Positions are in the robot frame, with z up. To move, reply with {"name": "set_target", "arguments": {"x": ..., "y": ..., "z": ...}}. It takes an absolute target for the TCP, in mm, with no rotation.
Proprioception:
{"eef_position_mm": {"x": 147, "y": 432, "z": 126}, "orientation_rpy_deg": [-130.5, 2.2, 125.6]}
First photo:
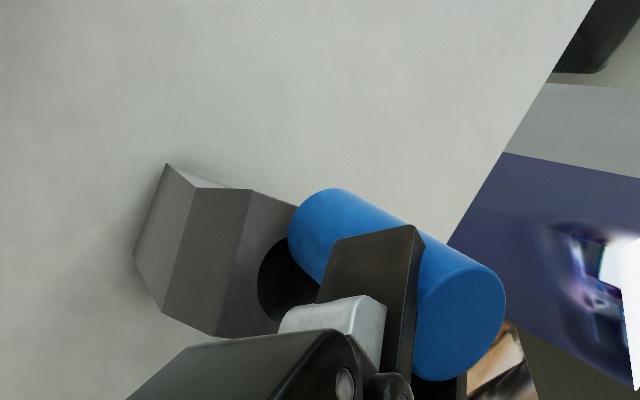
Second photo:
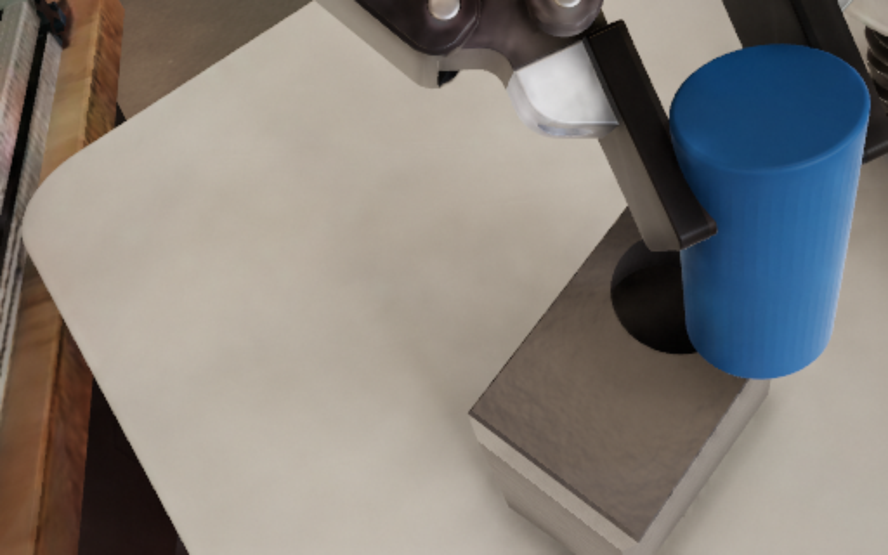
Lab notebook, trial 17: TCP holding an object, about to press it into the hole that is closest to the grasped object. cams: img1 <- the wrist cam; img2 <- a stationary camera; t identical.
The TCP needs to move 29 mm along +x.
{"name": "set_target", "arguments": {"x": 176, "y": 432, "z": 126}}
